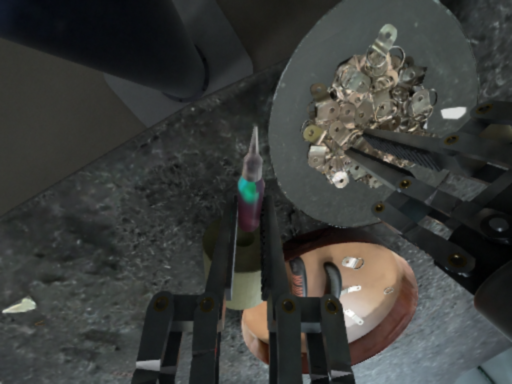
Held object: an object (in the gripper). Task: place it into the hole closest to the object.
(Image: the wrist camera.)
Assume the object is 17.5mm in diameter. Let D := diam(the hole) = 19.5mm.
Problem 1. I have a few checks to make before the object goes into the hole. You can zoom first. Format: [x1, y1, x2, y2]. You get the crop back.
[180, 130, 330, 280]
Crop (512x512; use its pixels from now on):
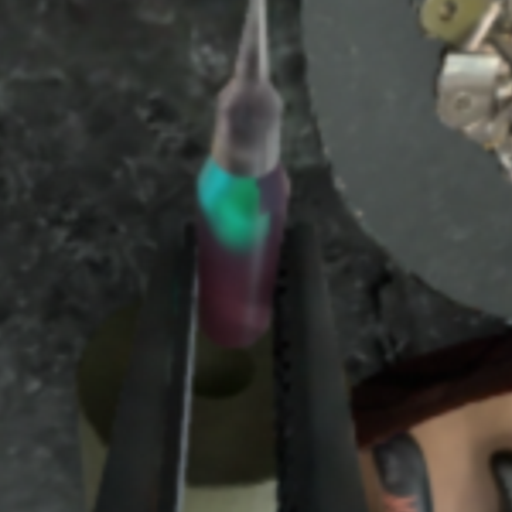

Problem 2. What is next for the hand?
Tilt the object's tail end 13 deg away from the viewer, pivoting on its leading end. Move the object 3 mm to the left and 2 mm toward the viewer. Then guide it straight in.

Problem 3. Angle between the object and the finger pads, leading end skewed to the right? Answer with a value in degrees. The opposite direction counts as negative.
0
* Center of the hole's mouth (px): (215, 367)
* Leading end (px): (232, 319)
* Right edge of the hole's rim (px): (255, 370)
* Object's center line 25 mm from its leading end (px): (238, 249)
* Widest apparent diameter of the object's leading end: 73 px
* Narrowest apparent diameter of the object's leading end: 60 px
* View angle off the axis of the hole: 44 deg
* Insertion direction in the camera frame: [-0.08, 0.84, 0.54]
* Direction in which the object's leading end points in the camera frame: [-0.07, 0.70, 0.71]
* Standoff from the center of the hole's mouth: 15 mm
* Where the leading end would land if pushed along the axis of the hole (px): (229, 363)
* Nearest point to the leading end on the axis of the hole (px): (218, 323)
